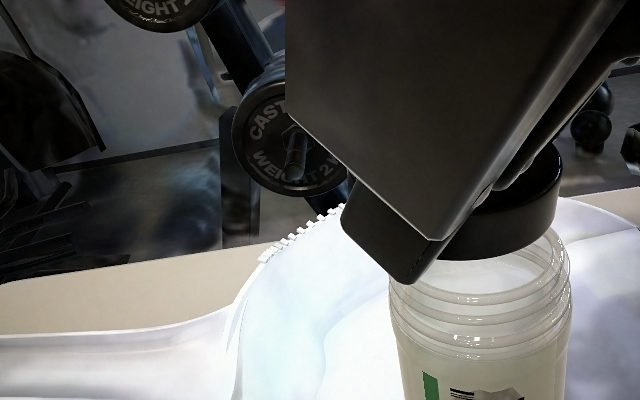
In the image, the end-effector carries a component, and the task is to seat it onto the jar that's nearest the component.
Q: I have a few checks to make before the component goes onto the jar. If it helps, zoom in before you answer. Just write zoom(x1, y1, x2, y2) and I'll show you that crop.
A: zoom(260, 20, 640, 400)
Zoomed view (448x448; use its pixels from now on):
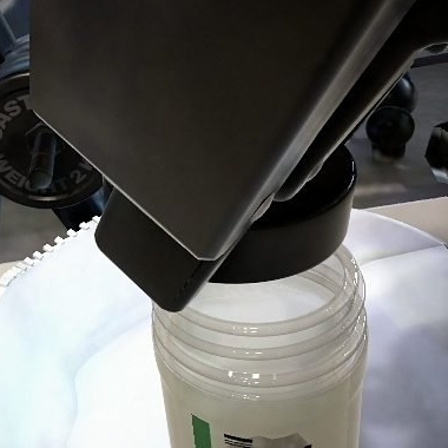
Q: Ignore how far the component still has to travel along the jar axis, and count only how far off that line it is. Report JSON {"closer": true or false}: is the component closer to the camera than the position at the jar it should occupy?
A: {"closer": false}
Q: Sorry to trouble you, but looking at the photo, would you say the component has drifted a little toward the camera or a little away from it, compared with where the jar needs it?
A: away
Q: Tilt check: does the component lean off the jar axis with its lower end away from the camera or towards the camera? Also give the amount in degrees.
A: Away, 2°
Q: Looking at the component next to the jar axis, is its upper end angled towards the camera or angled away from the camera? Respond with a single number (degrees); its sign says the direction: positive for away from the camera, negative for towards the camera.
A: -2
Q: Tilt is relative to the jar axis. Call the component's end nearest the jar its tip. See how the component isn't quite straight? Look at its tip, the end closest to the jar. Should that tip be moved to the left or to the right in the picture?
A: Right
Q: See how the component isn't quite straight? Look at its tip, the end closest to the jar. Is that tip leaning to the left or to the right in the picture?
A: Left
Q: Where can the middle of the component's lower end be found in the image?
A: (221, 209)
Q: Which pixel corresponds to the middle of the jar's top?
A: (251, 264)
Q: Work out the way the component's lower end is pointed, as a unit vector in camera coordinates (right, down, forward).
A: [0.09, 0.84, 0.54]
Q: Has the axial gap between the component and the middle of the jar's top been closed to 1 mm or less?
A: No
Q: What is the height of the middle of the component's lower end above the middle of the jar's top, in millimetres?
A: 13.4 mm
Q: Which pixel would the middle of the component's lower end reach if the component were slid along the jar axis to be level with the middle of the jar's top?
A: (224, 260)
